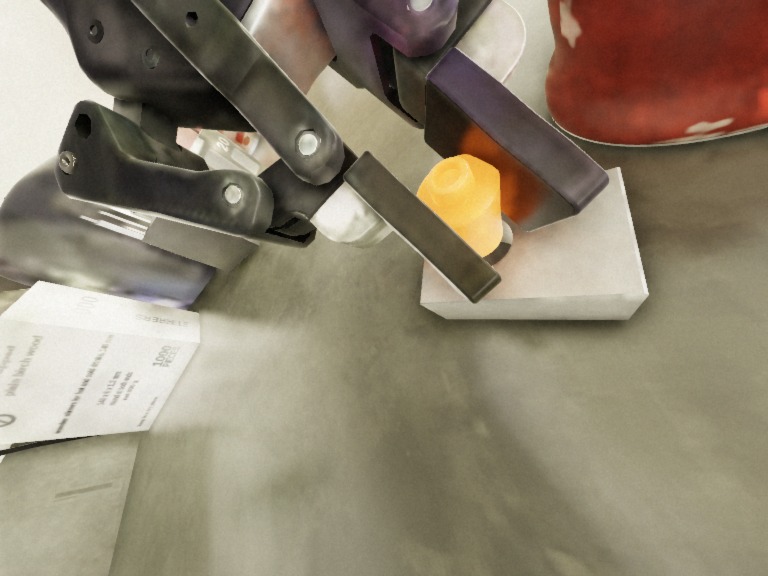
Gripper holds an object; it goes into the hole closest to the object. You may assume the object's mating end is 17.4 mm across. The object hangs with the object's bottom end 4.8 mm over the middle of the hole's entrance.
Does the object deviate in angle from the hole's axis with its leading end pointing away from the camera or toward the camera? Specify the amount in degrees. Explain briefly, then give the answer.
If it were straight, the object would be seen about 36° from end-on
It's seen about 29° from end-on
Its top leans 36 - 29 = 7° toward the camera, so its leading end points away from the camera
So: away, 7 degrees
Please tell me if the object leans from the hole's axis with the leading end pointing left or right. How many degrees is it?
left, 3 degrees
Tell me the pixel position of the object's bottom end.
(474, 235)
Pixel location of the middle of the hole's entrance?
(479, 242)
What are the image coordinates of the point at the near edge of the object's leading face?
(486, 255)
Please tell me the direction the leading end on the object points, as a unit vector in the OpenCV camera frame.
[0.53, 0.24, 0.81]
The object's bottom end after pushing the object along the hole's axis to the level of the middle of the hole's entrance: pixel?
(478, 242)
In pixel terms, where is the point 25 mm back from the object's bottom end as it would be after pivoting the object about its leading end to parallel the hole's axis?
(439, 180)
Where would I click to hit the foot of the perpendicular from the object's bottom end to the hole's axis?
(475, 235)
